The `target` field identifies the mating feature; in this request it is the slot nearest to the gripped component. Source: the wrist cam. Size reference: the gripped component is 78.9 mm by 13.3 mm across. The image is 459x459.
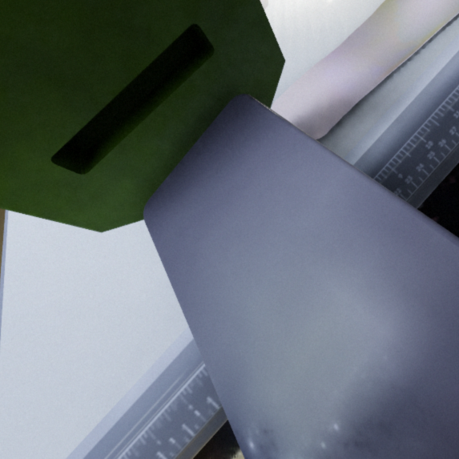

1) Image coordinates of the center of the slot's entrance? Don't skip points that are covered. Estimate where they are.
(136, 103)
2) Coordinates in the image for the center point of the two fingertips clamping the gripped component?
(426, 423)
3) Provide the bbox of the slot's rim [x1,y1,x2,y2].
[47, 20, 216, 176]
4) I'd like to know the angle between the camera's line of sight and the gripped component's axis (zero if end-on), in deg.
44.5 deg
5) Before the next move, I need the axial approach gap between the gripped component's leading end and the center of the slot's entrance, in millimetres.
10 mm
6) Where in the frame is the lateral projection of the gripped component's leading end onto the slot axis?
(142, 114)
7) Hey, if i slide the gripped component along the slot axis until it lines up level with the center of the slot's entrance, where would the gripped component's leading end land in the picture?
(188, 143)
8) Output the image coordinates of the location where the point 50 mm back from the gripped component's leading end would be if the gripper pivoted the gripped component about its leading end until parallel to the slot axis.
(248, 232)
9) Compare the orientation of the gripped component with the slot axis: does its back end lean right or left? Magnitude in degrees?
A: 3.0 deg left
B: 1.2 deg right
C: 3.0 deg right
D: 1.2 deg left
C
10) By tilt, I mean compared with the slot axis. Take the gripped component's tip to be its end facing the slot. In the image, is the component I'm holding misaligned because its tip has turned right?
No
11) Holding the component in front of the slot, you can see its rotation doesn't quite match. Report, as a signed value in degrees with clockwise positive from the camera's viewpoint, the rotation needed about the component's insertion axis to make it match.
+7.4 degrees
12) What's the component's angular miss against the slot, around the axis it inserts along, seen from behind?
7.4 degrees counterclockwise
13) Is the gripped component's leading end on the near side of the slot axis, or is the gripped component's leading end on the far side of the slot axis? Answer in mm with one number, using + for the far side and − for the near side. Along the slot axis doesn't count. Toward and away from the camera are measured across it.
+34
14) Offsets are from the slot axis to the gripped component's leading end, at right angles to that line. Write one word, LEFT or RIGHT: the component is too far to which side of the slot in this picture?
RIGHT
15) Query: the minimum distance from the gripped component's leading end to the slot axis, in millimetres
35 mm
